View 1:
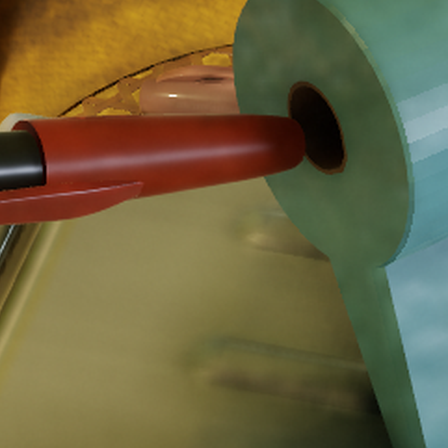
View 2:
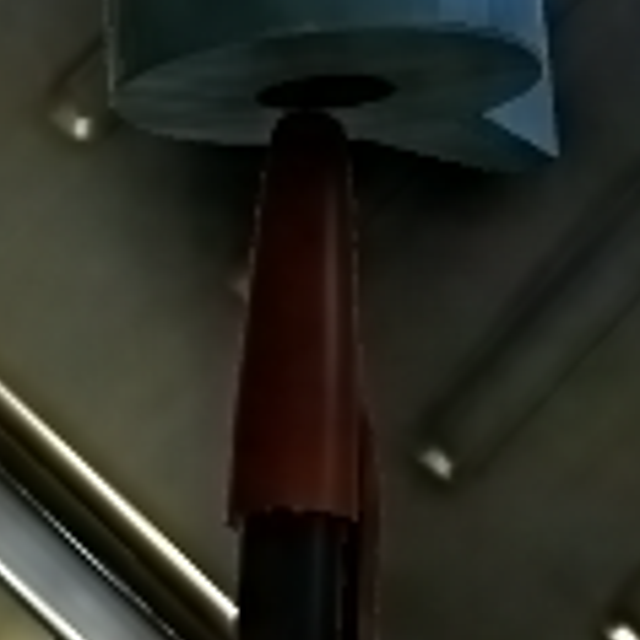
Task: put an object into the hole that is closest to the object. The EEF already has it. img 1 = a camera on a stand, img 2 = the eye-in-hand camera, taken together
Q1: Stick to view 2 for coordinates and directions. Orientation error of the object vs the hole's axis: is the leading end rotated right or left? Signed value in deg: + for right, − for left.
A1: 6
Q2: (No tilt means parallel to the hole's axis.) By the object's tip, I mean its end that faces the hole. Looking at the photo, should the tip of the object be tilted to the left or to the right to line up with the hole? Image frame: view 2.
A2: To the left.
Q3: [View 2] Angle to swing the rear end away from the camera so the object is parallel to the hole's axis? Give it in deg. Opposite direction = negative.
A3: 14
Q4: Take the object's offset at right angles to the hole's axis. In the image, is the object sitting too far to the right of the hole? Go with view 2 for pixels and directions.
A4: No
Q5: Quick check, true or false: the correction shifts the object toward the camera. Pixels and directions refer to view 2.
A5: True
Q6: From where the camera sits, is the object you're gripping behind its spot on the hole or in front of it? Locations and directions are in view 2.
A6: Behind
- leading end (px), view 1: (293, 142)
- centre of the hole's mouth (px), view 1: (316, 129)
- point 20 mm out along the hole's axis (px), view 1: (184, 183)
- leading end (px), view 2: (309, 126)
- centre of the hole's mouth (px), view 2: (328, 93)
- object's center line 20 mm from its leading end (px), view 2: (300, 331)
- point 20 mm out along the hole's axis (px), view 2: (346, 313)
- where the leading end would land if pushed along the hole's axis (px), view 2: (307, 101)
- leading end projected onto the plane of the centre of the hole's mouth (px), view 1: (307, 136)
